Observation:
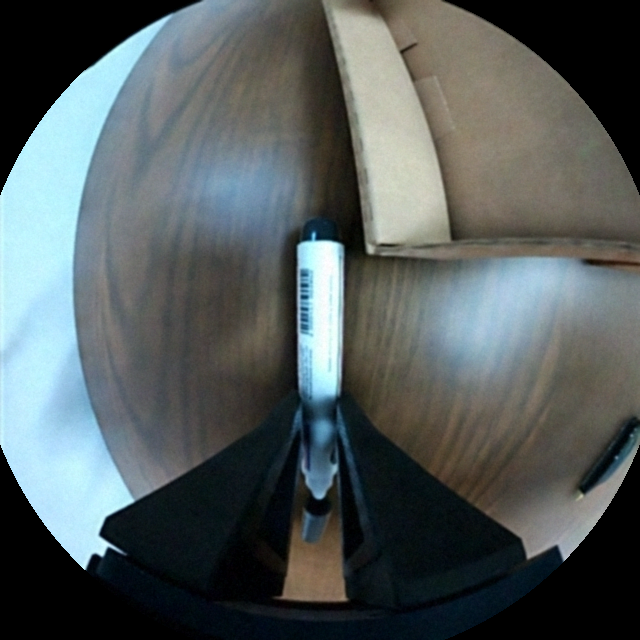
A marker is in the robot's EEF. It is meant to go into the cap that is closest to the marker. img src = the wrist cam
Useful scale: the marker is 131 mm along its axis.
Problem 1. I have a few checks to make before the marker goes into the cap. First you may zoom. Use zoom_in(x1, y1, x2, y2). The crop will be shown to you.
zoom_in(270, 450, 370, 550)
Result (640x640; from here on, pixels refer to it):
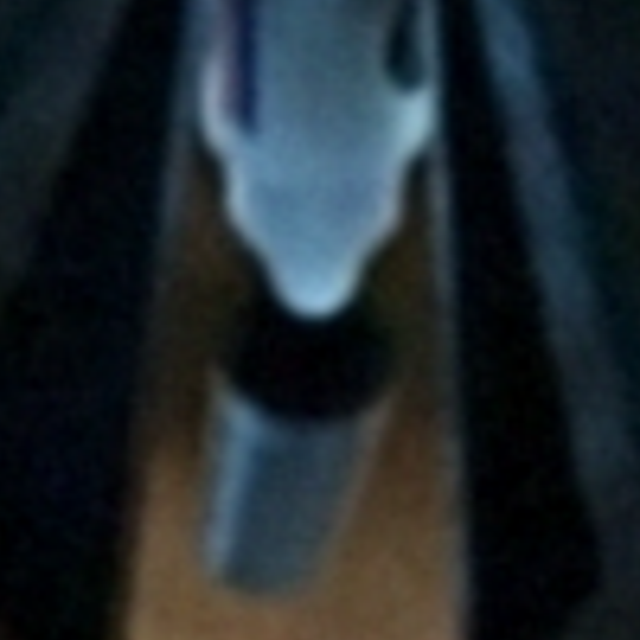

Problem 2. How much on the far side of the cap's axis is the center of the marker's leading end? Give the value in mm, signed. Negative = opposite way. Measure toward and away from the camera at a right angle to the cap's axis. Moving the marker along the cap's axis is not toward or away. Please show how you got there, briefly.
Leading end at (313, 332), cap at (308, 355)
Gap along the axis ≈ 5.9 mm
Pushed straight in, it lands at (306, 369)
Its miss has a component of 13.7 px towards the camera
Scale that way ≈ 8.77 px/mm
Offset = 13.7 / 8.77 = 1.6 mm
Answer: -1.6

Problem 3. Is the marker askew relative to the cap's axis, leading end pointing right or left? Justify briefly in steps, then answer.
Leading end at (313, 332)
30 mm back along its center line: (315, 92)
If it were straight, that would be at (361, 99)
The difference has a component of 46.5 px left
At about 14.14 px/mm, that's 46.5 / 14.14 = 3.3 mm
Its back end leans asin(3.3 / 30) = 6° that way, so its leading end points right
Answer: right

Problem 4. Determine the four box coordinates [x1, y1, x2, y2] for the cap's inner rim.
[229, 298, 387, 415]

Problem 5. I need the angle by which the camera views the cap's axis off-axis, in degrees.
35 deg

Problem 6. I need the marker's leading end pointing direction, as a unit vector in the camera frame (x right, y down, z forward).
[-0.01, 0.99, 0.16]

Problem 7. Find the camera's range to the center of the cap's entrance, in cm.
14.2 cm

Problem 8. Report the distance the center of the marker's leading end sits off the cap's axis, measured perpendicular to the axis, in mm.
1.6 mm
